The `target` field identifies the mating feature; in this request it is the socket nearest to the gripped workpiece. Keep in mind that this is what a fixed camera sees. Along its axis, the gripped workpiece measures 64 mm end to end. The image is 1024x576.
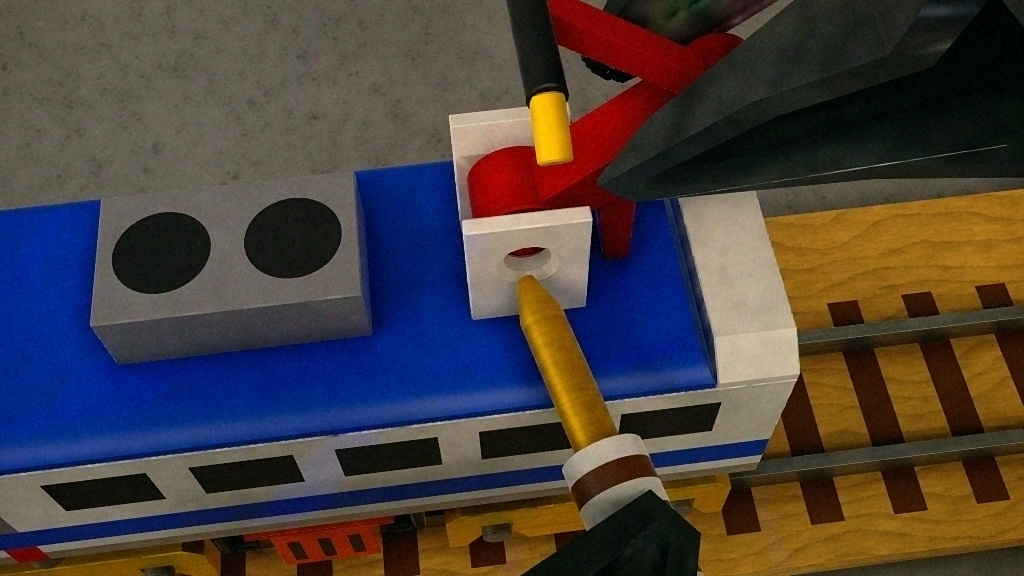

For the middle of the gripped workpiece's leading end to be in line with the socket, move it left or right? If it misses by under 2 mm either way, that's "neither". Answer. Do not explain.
neither
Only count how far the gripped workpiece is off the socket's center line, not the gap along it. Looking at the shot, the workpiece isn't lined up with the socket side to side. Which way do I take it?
Right
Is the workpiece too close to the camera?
No.
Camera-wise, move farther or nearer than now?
Nearer
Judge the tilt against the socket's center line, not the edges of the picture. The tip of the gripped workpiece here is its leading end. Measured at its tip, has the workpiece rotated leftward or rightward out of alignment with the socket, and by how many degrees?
Leftward, 13°
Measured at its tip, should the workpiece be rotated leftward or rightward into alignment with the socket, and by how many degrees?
Rightward, 13°
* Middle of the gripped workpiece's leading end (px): (525, 280)
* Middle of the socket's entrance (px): (528, 264)
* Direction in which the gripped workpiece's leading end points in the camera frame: [-0.34, -0.81, 0.48]
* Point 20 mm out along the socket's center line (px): (544, 364)
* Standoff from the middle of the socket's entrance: 1 mm
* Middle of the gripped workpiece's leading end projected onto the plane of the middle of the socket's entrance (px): (524, 273)
